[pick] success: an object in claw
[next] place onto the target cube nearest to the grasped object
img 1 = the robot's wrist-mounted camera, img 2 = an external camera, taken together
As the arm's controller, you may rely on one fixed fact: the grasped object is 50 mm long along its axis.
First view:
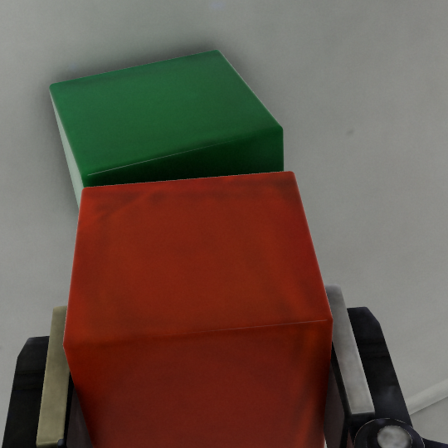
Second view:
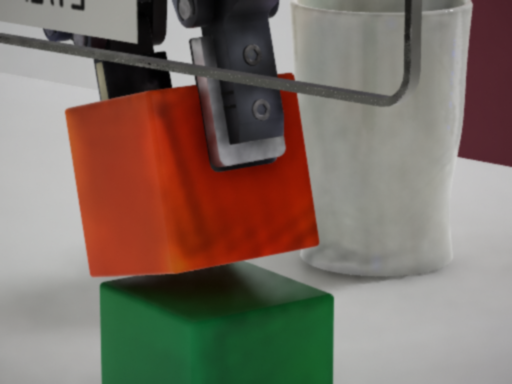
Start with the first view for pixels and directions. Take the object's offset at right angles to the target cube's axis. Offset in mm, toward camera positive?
-1.5 mm
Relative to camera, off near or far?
Far
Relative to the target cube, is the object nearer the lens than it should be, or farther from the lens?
Farther
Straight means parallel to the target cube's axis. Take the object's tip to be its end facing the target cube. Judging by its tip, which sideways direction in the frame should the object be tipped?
Left
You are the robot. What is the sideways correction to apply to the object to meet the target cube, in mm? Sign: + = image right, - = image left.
+3.0 mm
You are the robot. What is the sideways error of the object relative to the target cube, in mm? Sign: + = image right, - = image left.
-3.0 mm
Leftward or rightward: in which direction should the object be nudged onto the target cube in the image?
Rightward
